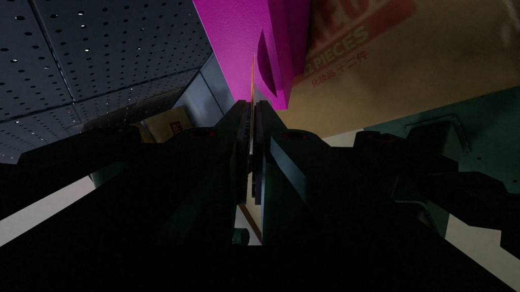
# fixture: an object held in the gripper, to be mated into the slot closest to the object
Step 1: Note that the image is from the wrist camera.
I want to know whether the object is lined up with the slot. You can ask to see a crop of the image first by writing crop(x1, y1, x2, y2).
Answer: crop(170, 10, 320, 160)
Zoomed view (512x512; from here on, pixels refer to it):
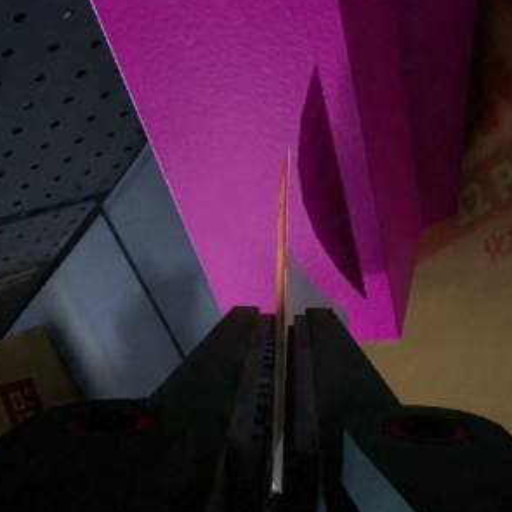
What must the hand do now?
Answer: Swing the object's tail end 16° left and 13° closer to the camera, pivoting on its leading end. Then guide it straight in.
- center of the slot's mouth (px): (323, 200)
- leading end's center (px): (305, 244)
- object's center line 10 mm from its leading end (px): (305, 287)
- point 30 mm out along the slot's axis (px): (291, 291)
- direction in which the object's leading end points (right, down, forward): [0.01, -0.94, 0.34]
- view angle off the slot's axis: 35°
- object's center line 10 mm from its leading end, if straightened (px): (294, 276)
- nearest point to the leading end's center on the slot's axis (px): (308, 245)
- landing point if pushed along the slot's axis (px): (321, 199)
